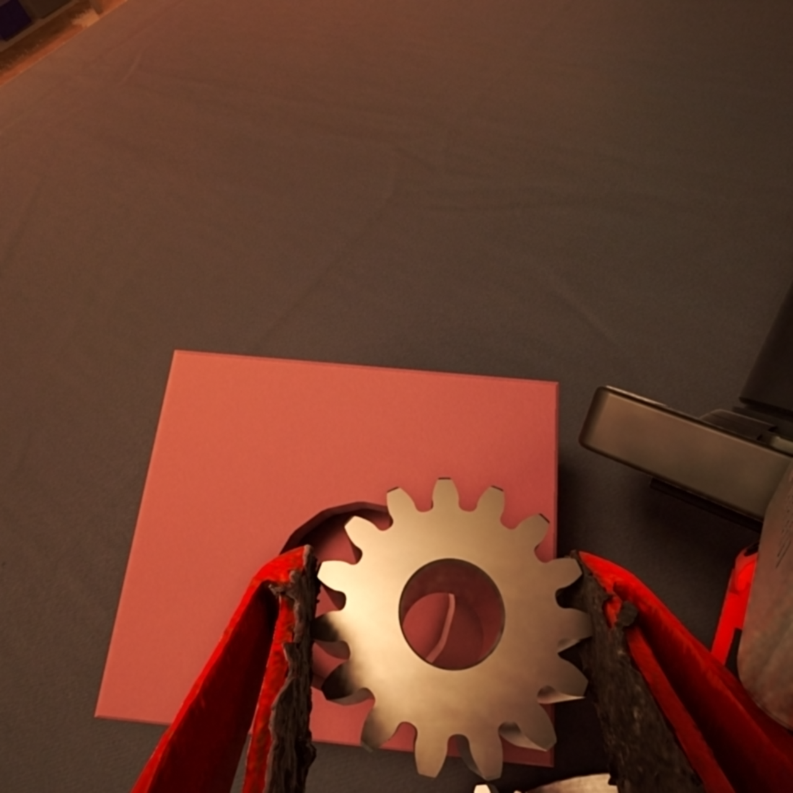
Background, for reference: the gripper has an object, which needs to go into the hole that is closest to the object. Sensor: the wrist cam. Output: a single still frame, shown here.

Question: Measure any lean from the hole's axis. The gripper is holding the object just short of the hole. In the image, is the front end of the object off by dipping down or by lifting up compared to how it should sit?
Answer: down
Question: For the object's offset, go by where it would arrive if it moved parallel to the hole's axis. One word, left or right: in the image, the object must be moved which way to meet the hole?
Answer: left
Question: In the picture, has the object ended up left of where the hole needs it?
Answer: No
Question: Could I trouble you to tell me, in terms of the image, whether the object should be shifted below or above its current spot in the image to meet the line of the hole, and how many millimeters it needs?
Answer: Above, 6.0 mm
